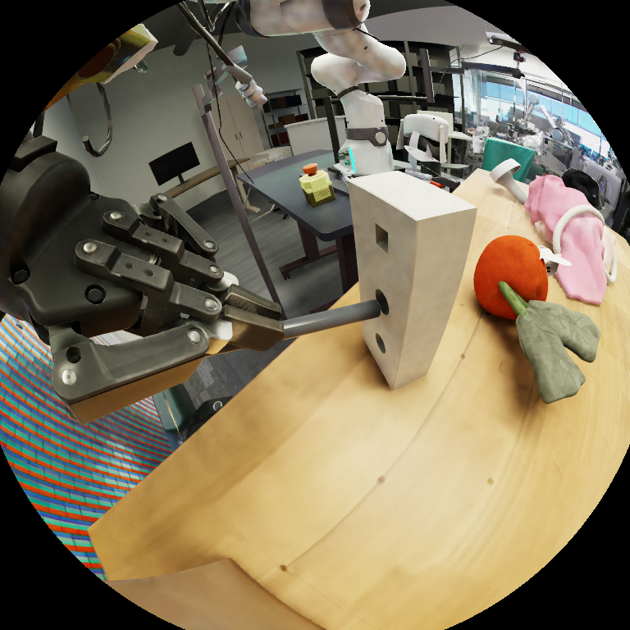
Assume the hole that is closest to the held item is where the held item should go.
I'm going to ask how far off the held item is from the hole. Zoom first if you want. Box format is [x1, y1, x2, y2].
[310, 260, 410, 360]
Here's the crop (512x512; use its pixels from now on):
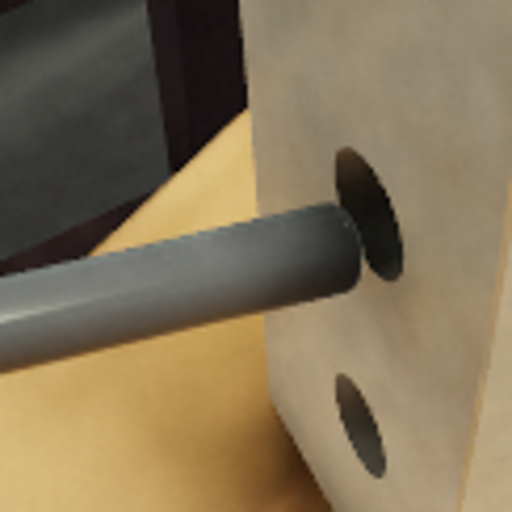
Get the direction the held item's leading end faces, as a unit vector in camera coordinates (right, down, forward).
[0.97, -0.23, 0.06]
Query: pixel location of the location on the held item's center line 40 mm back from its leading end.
[24, 321]
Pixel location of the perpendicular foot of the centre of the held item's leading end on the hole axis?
[349, 222]
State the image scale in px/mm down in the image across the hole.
8.5
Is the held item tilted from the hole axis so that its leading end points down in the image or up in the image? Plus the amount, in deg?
down, 7°
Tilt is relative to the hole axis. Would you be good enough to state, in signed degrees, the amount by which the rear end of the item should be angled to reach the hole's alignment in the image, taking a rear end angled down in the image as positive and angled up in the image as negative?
+7°
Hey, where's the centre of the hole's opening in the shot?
[367, 215]
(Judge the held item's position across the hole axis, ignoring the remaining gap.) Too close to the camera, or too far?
Too far.
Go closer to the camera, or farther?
Closer.
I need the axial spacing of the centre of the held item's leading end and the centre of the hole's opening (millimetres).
2.5 mm
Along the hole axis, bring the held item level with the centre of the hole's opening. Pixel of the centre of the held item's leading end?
[369, 236]
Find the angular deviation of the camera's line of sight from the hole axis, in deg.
70°
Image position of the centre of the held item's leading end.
[350, 244]
